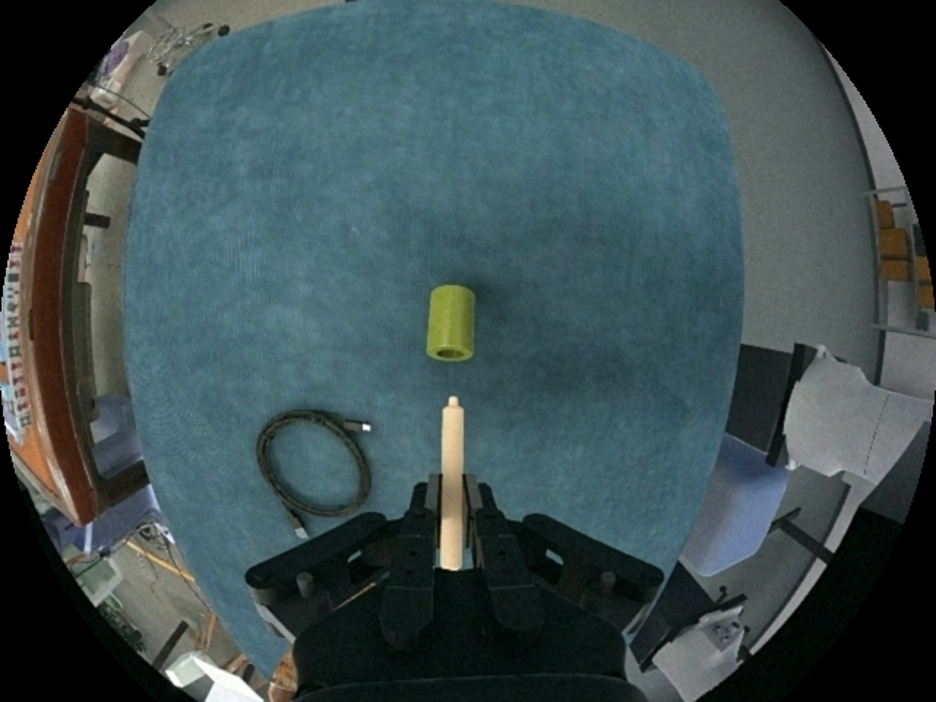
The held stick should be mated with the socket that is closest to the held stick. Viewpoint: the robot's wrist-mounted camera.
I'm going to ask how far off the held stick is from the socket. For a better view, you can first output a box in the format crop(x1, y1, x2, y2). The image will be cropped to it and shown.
crop(360, 320, 520, 480)
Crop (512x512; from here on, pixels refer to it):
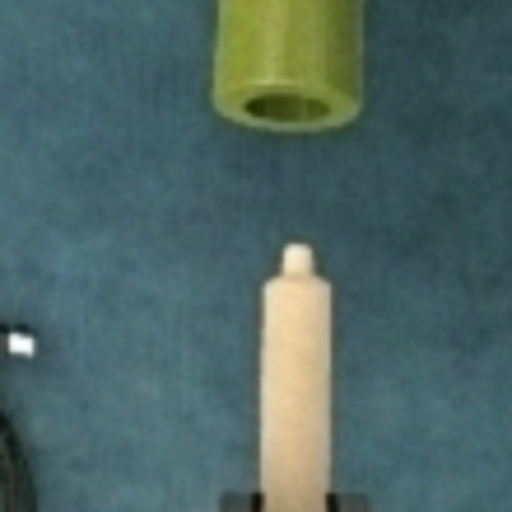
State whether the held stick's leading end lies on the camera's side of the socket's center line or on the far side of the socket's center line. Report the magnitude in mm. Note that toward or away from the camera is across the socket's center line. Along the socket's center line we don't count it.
Can't tell exactly from this view: somewhere between 12.0 mm to the camera's side and 0.0 mm. I'd look again from closer, or from another side.
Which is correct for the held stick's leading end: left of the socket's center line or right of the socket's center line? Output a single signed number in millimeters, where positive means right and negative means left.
+3.0
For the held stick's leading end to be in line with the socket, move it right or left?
left
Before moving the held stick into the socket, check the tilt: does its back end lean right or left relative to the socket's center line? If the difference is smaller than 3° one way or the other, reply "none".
none
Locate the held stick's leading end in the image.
(298, 246)
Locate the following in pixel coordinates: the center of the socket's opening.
(286, 108)
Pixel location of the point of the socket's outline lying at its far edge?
(286, 122)
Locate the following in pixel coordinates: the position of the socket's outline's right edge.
(330, 110)
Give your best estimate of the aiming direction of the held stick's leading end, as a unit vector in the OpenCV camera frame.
[0.01, -0.95, 0.32]
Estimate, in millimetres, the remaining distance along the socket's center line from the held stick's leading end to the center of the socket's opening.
25.6 mm
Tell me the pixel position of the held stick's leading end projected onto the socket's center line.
(280, 251)
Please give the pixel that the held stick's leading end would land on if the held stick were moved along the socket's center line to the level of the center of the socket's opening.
(304, 99)
